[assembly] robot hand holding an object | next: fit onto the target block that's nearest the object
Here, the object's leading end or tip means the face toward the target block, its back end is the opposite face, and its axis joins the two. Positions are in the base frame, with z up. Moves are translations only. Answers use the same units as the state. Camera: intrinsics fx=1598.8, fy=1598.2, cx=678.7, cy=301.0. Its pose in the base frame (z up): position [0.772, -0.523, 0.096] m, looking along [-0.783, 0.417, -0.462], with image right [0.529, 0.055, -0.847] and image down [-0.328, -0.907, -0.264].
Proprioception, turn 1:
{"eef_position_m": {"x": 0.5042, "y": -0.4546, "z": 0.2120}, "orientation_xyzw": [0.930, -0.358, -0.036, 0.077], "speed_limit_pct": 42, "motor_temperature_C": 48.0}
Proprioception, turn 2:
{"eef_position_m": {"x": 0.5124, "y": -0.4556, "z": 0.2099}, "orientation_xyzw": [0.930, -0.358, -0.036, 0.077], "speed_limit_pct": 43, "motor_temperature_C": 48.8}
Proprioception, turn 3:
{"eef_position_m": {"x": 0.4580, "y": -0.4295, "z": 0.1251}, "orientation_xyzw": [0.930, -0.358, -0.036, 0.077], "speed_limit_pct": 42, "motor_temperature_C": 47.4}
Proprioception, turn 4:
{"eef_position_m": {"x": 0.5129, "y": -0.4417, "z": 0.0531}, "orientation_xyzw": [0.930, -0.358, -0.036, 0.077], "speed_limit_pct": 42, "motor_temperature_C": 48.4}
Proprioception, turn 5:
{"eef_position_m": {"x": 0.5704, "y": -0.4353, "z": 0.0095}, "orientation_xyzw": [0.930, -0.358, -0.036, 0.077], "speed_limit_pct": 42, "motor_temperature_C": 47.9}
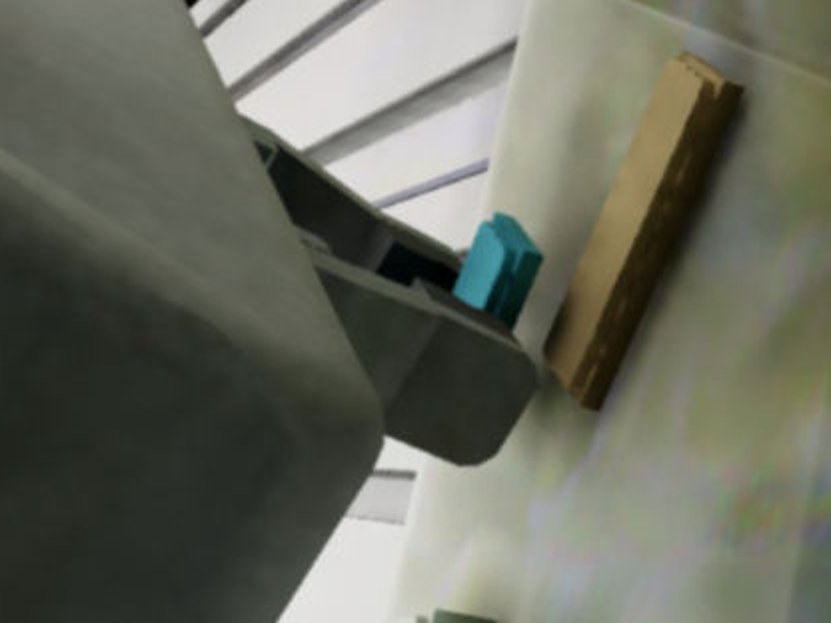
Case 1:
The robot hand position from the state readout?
{"x": 0.5704, "y": -0.4353, "z": 0.0095}
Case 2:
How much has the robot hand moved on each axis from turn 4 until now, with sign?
{"x": 0.0575, "y": 0.0064, "z": -0.0436}
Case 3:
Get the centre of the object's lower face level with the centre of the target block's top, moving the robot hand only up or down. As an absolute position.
{"x": 0.5704, "y": -0.4353, "z": 0.0054}
